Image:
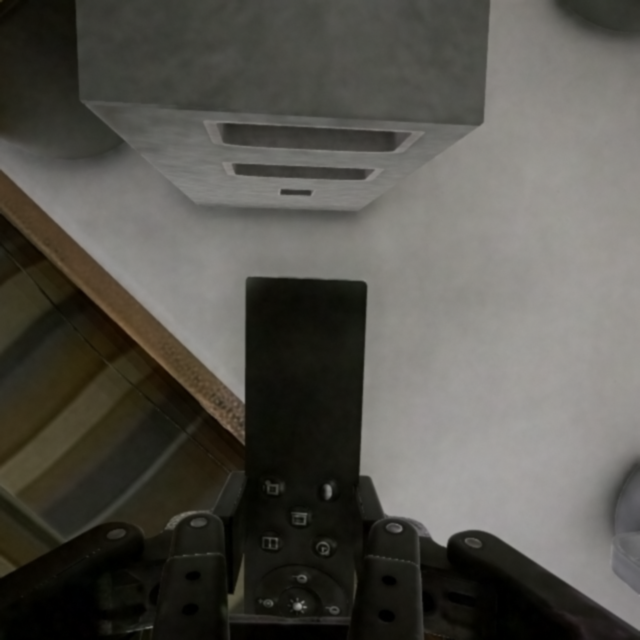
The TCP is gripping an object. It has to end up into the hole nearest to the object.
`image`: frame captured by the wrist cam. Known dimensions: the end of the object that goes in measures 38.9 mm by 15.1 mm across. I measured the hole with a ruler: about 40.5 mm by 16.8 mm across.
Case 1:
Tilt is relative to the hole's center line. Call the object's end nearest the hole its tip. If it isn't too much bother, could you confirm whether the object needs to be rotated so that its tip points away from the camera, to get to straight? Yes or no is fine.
Yes

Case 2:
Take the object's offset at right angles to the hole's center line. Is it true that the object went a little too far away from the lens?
Yes

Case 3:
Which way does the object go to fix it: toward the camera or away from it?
Toward the camera, 10.7 mm.

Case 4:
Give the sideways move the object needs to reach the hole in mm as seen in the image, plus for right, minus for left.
-2.3 mm
